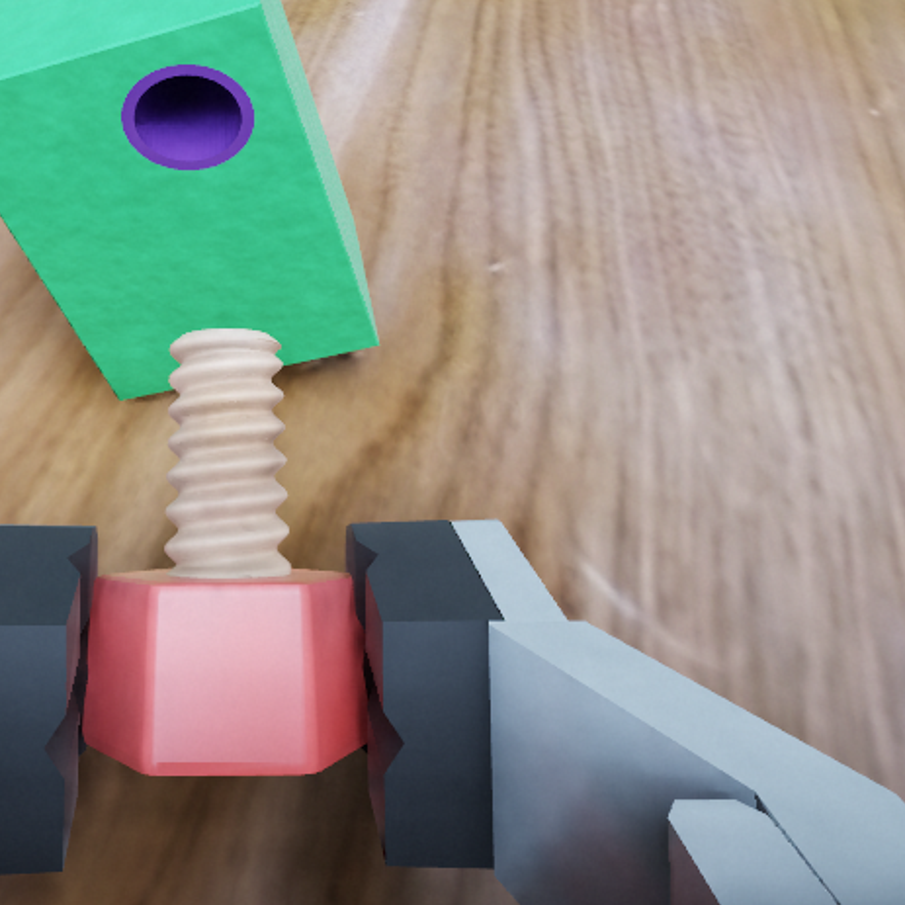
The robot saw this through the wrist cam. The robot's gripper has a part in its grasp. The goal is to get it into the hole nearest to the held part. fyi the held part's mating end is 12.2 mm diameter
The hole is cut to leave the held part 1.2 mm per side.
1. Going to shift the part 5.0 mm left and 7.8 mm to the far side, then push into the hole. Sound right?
No. That move goes the wrong way. Swing the part's tail end 27° to the near side, pivoting on its leading end. Move the part 5.0 mm left and 7.8 mm to the near side. Then guide it straight in.
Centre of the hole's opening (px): [187, 119]
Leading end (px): [225, 337]
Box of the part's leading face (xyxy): [170, 326, 281, 347]
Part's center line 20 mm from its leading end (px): [227, 556]
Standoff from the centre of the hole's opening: 28.6 mm
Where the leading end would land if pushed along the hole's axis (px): [223, 164]
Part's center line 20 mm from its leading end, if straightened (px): [228, 530]
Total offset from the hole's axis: 9.3 mm
